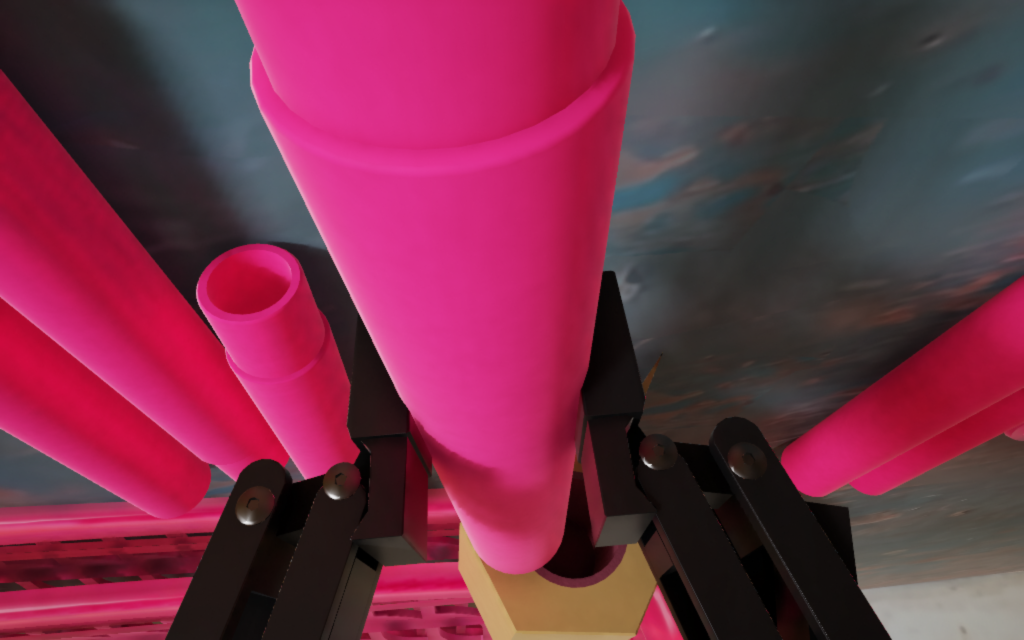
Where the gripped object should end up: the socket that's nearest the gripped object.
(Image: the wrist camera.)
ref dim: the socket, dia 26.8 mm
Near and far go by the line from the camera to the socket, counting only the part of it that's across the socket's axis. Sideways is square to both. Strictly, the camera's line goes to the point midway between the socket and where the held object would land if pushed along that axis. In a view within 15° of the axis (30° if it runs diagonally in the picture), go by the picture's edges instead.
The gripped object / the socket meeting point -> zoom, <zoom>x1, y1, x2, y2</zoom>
<zoom>330, 290, 680, 640</zoom>
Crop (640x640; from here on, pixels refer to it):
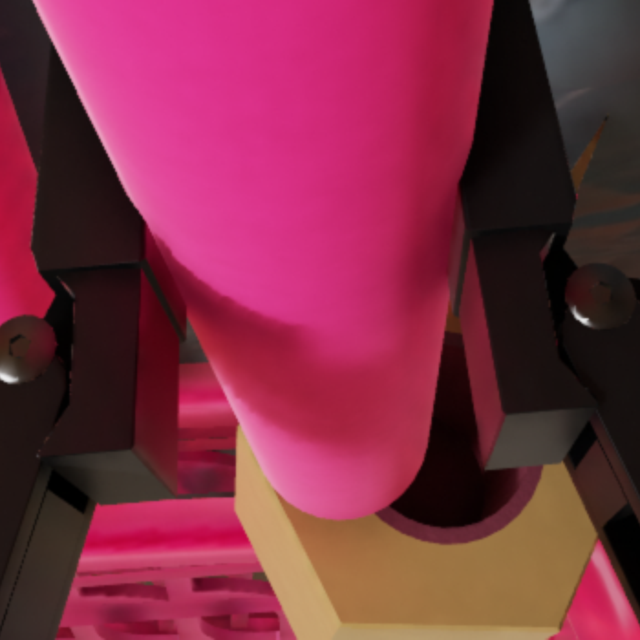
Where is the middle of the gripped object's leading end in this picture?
(340, 426)
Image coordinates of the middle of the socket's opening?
(441, 431)
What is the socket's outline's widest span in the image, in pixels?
188 px
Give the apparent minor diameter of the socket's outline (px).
173 px
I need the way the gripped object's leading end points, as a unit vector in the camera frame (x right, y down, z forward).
[0.04, 0.52, 0.86]
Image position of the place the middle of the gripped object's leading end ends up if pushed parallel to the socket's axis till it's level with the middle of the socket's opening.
(339, 429)
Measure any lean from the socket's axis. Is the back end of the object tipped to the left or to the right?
left
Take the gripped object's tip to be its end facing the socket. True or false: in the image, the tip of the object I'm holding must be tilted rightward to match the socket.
False
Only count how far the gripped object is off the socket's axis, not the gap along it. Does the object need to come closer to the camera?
No.
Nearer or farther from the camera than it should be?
nearer
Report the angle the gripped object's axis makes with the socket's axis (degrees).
7.5°
